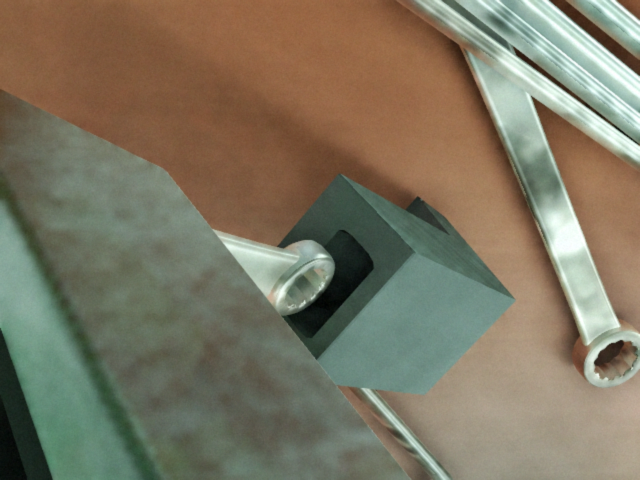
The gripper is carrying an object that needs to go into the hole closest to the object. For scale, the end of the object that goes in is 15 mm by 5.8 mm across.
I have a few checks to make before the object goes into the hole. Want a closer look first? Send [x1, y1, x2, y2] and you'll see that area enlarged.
[200, 200, 410, 410]
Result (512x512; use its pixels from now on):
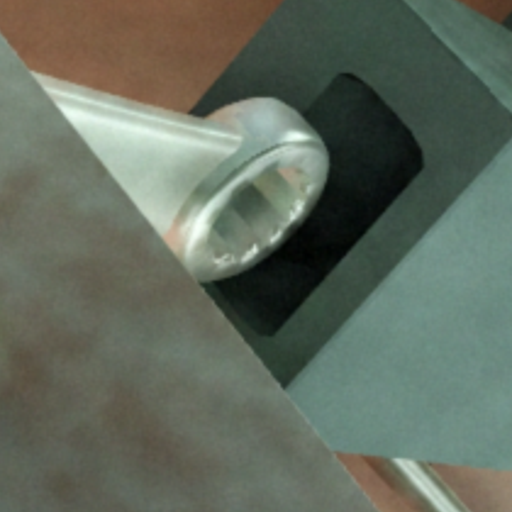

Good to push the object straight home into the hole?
Not yet. Tilt the object's tail end 4.6° further from the camera, pivoting on its leading end. Then slide it straight in.

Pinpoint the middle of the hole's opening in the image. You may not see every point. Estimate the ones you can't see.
[305, 204]

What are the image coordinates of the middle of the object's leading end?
[283, 202]

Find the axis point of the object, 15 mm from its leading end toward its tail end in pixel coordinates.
[182, 177]

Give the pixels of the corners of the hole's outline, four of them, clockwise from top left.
[348, 61], [434, 156], [262, 347], [187, 248]

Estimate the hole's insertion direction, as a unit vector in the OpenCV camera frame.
[0.54, 0.22, 0.81]

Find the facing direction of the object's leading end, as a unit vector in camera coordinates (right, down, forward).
[0.49, 0.17, 0.86]
